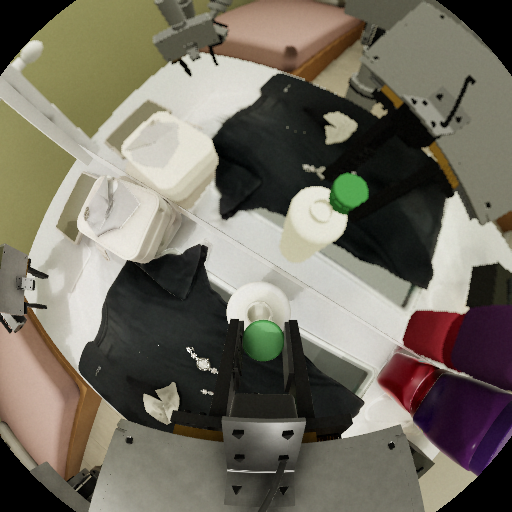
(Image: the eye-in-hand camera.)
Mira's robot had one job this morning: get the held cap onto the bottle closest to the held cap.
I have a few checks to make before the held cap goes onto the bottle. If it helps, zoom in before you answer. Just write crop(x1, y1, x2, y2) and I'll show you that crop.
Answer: crop(230, 280, 340, 390)
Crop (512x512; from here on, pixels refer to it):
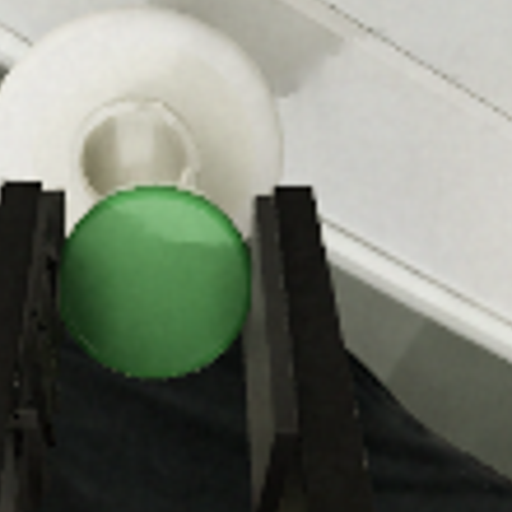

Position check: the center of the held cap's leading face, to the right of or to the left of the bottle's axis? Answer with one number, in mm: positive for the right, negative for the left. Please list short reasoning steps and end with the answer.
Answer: Leading end at (154, 265), bottle at (133, 165)
Gap along the axis ≈ 18.8 mm
Pushed straight on, it lands at (155, 244)
Its miss has a component of 22.0 px to the right
Scale that way ≈ 4.99 px/mm
Offset = 22.0 / 4.99 = 4.4 mm
So: 4.4

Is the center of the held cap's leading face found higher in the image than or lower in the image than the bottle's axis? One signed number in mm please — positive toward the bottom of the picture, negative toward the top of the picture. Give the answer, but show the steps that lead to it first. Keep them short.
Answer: Leading end at (154, 265), bottle at (133, 165)
Gap along the axis ≈ 18.8 mm
Pushed straight on, it lands at (155, 244)
Its miss has a component of 78.9 px toward the bottom of the picture
Scale that way ≈ 4.83 px/mm
Offset = 78.9 / 4.83 = 16.3 mm
So: 16.3

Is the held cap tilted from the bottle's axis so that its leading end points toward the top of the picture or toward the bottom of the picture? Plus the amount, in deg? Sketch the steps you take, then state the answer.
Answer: Leading end at (154, 265)
20 mm back along its center line: (154, 280)
If it were straight, that would be at (154, 292)
The difference has a component of 12.0 px toward the top of the picture
At about 5.78 px/mm, that's 12.0 / 5.78 = 2.1 mm
Its back end leans asin(2.1 / 20) = 6° that way, so its leading end points toward the bottom of the picture
So: Down, 6°
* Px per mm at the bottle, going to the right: 5.0
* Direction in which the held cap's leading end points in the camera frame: [0.03, 0.25, 0.97]
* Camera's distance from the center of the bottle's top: 20.3 cm
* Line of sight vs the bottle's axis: 8°
